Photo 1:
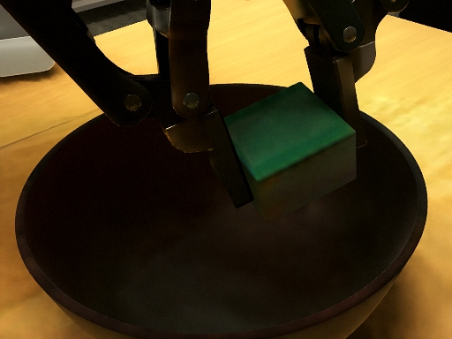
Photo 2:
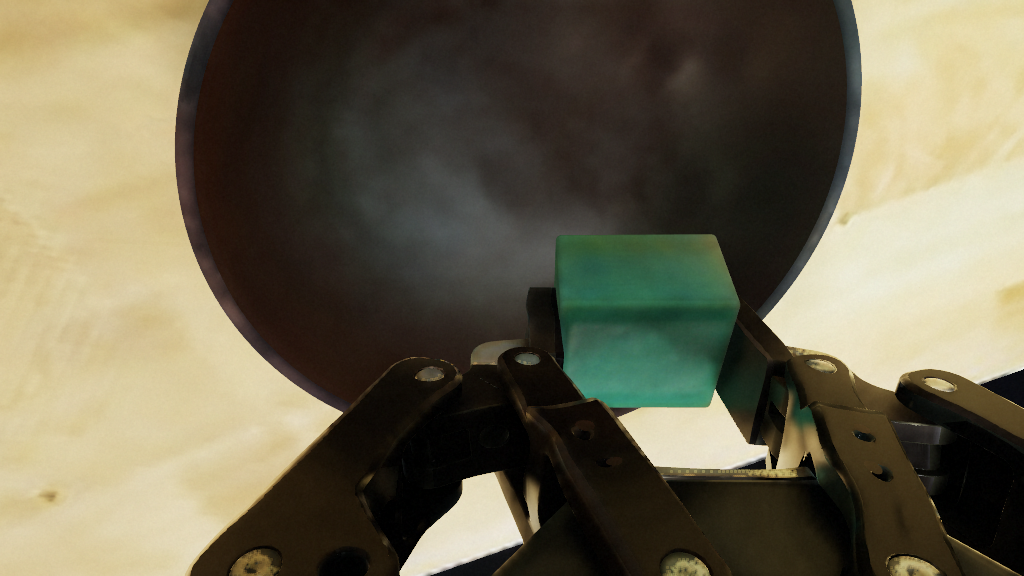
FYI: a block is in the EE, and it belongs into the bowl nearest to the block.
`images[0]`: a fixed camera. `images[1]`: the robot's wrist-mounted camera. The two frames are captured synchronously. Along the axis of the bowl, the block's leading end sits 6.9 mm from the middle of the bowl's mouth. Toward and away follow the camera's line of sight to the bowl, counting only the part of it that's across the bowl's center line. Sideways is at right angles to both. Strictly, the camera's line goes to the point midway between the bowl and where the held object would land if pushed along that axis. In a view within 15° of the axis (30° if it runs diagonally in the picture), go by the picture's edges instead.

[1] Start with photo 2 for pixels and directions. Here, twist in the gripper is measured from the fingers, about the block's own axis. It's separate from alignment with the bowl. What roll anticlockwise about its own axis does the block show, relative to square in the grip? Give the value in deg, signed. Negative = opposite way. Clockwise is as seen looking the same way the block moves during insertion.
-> 2.3
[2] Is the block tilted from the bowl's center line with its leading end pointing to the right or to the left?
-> Right
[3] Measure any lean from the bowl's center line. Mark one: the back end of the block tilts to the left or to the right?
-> left
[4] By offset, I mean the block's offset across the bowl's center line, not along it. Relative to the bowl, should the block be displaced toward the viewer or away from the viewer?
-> Toward the viewer
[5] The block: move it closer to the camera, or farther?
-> Closer
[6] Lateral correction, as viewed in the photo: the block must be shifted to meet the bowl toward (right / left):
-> Left
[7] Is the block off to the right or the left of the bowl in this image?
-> The right
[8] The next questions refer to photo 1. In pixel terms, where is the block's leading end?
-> (288, 173)
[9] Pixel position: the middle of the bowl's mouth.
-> (219, 172)
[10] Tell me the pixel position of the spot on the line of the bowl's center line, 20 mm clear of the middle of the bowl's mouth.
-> (215, 133)
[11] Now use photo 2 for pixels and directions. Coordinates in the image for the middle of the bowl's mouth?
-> (546, 210)
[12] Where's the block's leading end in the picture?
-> (627, 287)
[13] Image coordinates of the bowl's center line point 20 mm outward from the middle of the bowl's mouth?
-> (566, 252)
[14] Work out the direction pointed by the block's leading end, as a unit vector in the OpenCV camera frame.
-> [0.01, -0.67, 0.75]
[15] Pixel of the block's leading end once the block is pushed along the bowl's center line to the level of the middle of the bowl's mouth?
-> (619, 273)
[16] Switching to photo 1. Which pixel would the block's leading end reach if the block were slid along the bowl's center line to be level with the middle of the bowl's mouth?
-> (288, 186)
